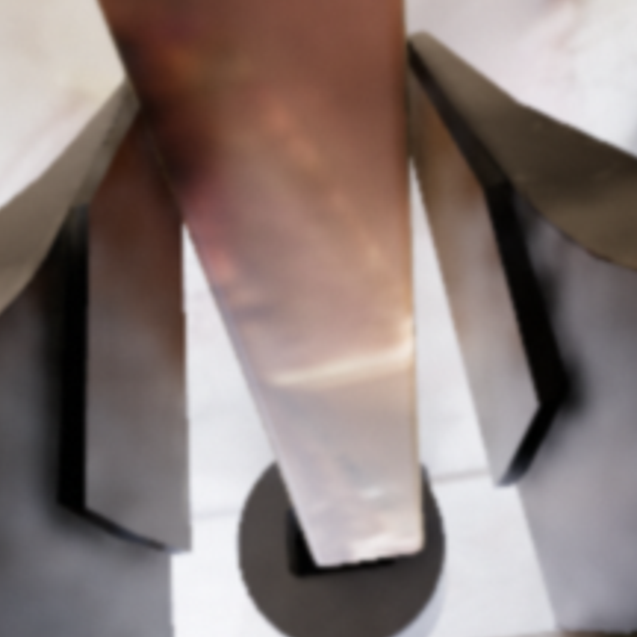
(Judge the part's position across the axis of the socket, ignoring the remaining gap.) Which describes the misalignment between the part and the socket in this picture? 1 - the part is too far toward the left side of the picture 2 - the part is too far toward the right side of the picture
2
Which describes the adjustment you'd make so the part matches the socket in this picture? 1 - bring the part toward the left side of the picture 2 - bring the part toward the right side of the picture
1
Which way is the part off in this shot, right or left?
It's off to the right.
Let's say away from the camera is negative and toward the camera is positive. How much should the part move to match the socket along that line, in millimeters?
-3.1 mm
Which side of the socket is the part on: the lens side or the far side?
the lens side
